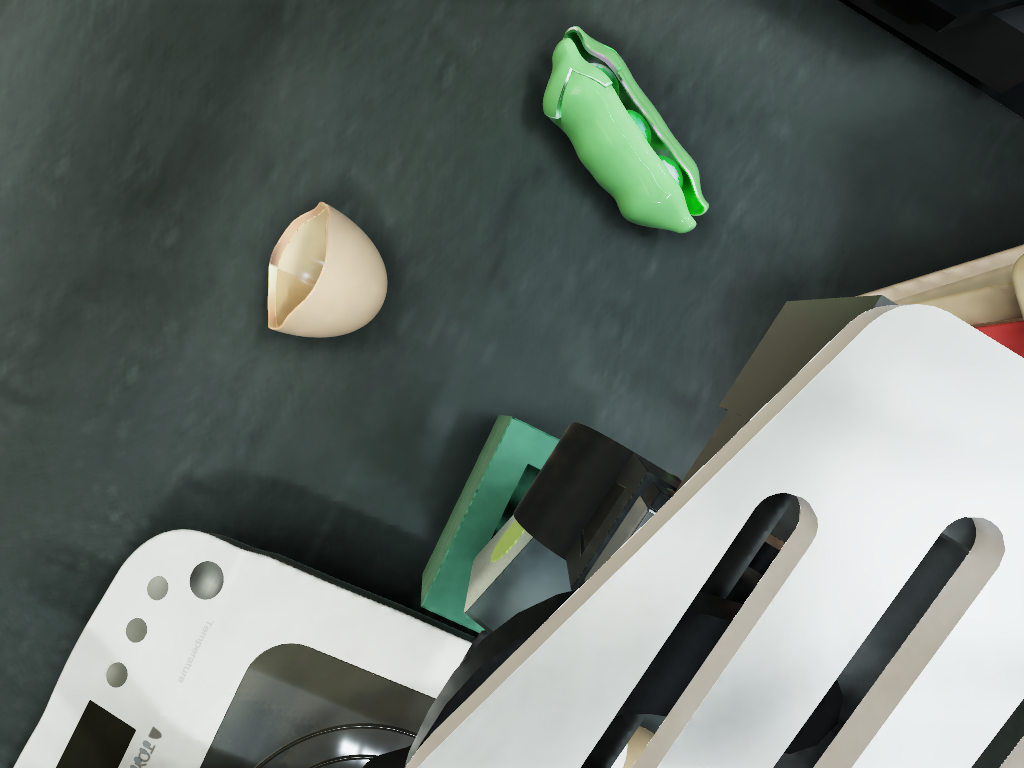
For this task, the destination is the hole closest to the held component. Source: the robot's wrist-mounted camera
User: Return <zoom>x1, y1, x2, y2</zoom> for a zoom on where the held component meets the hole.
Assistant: <zoom>420, 420, 660, 660</zoom>
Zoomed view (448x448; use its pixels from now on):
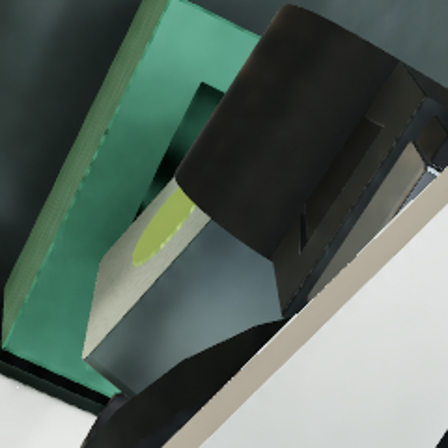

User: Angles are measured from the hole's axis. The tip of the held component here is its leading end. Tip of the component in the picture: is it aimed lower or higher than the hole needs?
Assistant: higher

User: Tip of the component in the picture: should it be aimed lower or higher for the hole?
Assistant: lower

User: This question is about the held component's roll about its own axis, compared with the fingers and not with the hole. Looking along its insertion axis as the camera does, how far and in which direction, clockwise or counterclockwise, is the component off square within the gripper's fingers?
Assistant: It's 10° clockwise off square in the fingers.

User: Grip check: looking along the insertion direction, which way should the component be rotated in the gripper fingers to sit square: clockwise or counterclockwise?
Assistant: Counterclockwise

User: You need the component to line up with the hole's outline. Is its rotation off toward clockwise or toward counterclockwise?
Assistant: It's off toward clockwise.
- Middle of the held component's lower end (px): (222, 218)
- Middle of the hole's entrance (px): (211, 210)
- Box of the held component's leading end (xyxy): [100, 94, 344, 339]
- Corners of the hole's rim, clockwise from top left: (199, 80), (317, 136), (223, 340), (102, 285)
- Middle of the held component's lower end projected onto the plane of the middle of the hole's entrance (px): (212, 207)
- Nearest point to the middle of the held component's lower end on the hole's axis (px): (220, 221)
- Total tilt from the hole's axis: 11 degrees
